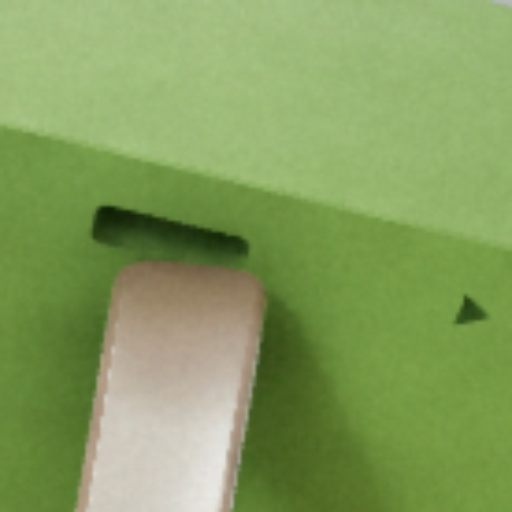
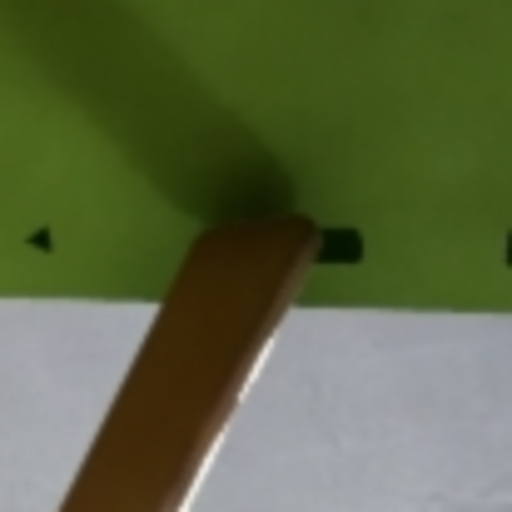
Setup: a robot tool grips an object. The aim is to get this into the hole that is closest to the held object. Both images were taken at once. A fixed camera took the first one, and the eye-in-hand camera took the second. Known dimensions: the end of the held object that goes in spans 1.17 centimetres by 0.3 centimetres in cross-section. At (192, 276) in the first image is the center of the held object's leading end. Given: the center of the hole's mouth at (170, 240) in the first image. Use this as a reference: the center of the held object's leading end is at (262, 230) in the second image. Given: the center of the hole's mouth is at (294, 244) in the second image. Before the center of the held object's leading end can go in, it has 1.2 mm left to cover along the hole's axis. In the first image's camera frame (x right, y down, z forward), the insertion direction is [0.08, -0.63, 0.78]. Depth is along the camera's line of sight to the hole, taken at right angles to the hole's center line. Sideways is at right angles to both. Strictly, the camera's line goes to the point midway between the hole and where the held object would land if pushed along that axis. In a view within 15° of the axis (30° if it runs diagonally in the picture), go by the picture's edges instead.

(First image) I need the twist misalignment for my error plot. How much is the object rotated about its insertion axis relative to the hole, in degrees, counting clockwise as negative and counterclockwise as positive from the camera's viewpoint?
10°
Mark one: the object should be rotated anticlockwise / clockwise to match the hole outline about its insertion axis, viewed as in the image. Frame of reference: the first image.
clockwise
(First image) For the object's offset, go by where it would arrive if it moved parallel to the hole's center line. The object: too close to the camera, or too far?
Too far
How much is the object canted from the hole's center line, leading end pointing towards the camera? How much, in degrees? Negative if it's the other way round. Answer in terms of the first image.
-2
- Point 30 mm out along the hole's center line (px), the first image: (122, 495)
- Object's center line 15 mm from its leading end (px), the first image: (174, 388)
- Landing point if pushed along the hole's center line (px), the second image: (266, 224)
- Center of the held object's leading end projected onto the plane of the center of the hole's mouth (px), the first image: (194, 268)
